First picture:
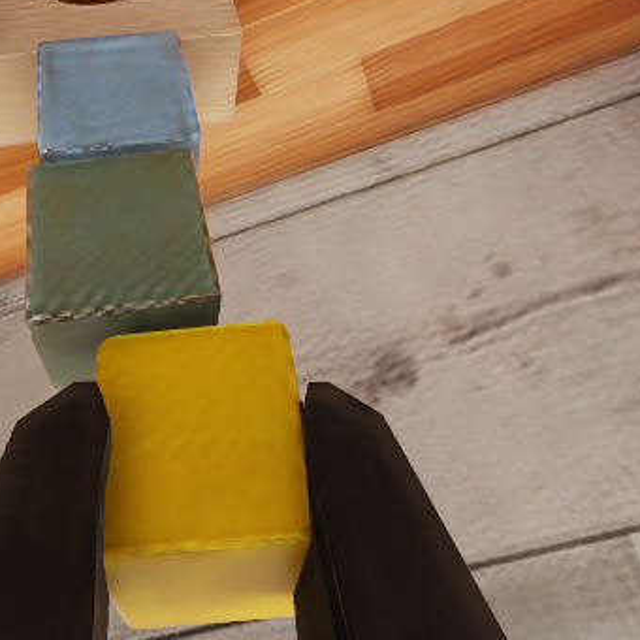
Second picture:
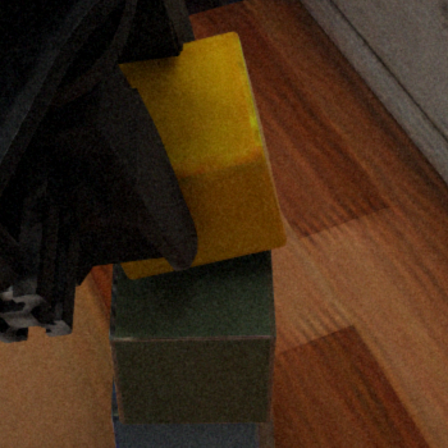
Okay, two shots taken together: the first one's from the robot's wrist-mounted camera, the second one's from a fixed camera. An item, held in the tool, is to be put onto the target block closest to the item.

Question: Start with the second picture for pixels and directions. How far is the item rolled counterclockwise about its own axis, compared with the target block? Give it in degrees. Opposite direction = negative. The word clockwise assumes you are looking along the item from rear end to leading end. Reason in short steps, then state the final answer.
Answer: Across its leading end, its midline runs from (122, 219) to (275, 185)
Matched to the target block, that would run from (121, 211) to (276, 192)
So it's rolled about 7° counterclockwise
So: 7
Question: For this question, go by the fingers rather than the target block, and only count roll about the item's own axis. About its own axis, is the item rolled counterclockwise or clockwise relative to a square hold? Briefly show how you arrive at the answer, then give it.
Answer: Across its leading end, its midline runs from (122, 219) to (275, 185)
Square in the fingers, that would run from (121, 210) to (276, 194)
So it's rolled about 8° counterclockwise
So: counterclockwise
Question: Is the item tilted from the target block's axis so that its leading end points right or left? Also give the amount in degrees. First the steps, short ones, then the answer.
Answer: Leading end at (198, 202)
20 mm back along its center line: (175, 140)
If it were straight, that would be at (196, 127)
The difference has a component of 21.2 px left
At about 5.81 px/mm, that's 21.2 / 5.81 = 3.6 mm
Its rear end leans asin(3.6 / 20) = 10° that way, so its leading end points right
So: right, 10 deg
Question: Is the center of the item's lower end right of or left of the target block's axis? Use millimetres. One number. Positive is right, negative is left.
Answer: 1.5
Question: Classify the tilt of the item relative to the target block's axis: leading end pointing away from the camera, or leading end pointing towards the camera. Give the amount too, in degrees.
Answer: away, 7 deg
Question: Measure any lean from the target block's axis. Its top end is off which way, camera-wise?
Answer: Toward the camera.
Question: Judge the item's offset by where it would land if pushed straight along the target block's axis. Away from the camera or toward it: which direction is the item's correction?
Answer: Toward the camera.
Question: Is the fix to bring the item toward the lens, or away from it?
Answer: Toward the lens, 11.1 mm.
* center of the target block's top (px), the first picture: (130, 347)
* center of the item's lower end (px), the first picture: (201, 375)
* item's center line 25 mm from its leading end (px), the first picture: (209, 552)
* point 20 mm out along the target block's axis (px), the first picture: (142, 482)
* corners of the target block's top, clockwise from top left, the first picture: (22, 323), (223, 295), (214, 366), (50, 391)
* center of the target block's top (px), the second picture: (192, 270)
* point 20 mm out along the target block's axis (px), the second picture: (189, 199)
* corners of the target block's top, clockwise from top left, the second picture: (114, 207), (269, 205), (277, 339), (107, 340)
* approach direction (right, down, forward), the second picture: [0.04, 0.69, 0.73]
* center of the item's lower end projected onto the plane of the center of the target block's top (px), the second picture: (198, 222)
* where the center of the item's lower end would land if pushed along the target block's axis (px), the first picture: (195, 340)
